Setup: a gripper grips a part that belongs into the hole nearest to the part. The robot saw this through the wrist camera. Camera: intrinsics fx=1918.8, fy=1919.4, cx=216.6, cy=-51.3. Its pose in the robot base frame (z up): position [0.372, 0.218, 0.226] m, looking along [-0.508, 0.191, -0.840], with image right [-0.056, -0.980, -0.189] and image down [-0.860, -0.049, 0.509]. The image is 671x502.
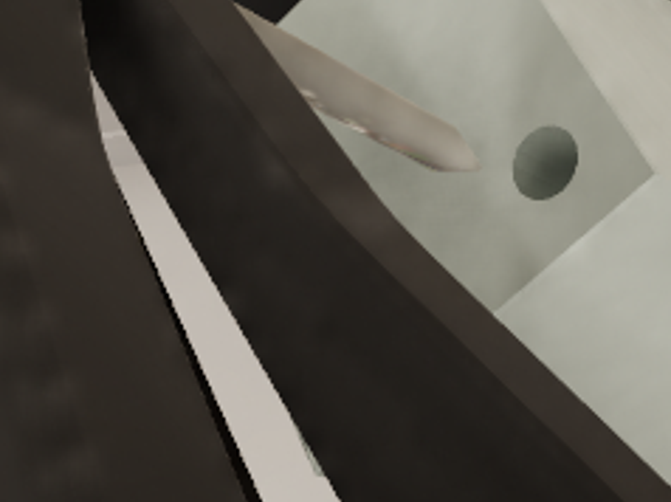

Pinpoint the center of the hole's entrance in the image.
(544, 162)
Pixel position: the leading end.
(477, 167)
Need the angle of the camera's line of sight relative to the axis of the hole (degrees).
38.0
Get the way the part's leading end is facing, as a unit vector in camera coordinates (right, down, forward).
[0.66, 0.39, 0.64]
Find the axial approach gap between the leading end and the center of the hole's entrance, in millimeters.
3.8
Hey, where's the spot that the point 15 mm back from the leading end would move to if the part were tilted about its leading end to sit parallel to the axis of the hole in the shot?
(358, 110)
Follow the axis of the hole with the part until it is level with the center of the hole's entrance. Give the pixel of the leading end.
(504, 180)
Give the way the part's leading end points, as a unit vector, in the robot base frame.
[-0.70, -0.54, -0.47]
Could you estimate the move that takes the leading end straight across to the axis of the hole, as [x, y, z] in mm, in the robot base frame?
[2.3, -3.1, 0.3]
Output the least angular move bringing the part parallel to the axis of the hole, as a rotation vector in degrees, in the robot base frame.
[1, -2, 1]
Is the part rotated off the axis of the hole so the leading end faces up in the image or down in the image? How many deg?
1.9° down
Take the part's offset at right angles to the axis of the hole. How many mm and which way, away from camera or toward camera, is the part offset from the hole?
2.8 mm away from the camera.
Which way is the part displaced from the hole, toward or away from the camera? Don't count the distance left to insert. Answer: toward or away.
away
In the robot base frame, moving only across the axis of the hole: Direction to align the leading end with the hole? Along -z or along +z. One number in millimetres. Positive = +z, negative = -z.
0.3
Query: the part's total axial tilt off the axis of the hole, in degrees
2.0
